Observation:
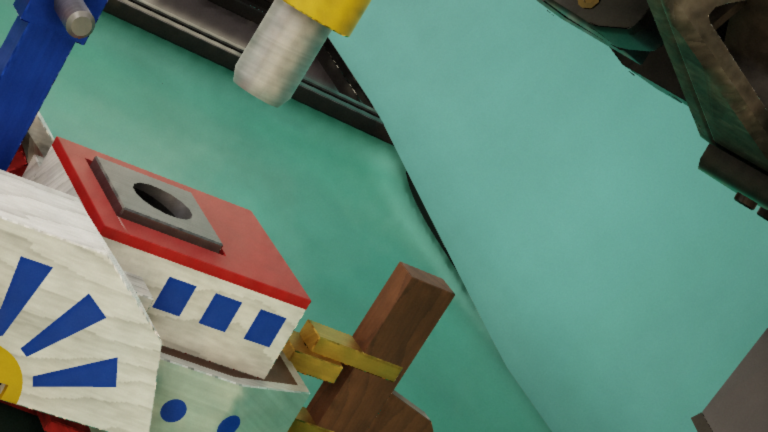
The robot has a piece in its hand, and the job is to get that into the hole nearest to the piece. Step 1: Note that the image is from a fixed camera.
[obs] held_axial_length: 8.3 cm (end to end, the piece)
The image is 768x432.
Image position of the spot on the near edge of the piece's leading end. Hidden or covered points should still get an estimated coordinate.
[254, 96]
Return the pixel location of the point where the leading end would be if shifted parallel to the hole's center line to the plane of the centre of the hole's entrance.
[184, 218]
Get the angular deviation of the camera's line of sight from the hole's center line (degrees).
73
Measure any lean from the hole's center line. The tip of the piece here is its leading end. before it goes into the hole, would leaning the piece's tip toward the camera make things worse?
yes
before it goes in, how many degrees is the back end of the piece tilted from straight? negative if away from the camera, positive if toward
-7°
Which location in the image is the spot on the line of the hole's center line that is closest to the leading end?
[233, 76]
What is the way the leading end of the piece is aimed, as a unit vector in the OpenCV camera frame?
[-0.52, 0.84, 0.13]
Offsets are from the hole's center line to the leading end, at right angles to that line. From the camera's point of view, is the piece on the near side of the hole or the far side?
The near side.
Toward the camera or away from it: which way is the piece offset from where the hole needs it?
Toward
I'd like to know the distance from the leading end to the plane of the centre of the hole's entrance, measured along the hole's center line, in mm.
32.8
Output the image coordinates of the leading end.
[255, 93]
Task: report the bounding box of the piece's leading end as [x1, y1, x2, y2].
[230, 78, 280, 109]
